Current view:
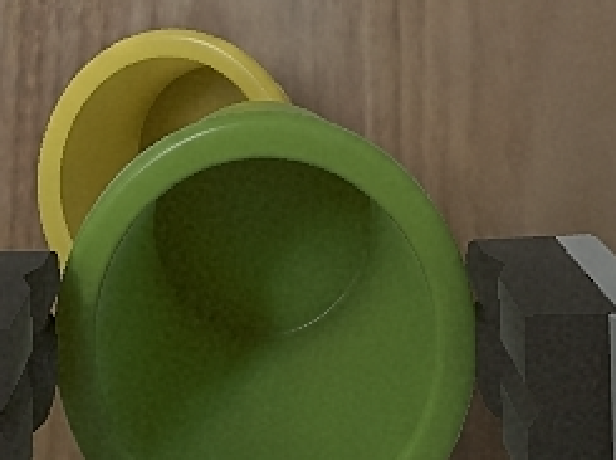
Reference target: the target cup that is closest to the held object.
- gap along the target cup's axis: 5.9 mm
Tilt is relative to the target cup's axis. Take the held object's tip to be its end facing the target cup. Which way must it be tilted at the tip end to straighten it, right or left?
right
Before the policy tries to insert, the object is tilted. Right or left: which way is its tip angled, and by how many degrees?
Left, 14 degrees
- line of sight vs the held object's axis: 21°
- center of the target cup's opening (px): (162, 177)
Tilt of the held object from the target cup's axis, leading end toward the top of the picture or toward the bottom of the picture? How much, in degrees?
up, 9°
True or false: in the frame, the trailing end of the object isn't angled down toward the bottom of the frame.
False
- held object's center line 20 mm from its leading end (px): (263, 272)
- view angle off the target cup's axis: 24°
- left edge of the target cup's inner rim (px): (58, 172)
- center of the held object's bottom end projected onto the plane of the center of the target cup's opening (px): (271, 208)
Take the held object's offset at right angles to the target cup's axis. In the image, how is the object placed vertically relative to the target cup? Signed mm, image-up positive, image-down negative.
-4.4 mm
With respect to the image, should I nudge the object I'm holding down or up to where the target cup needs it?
up
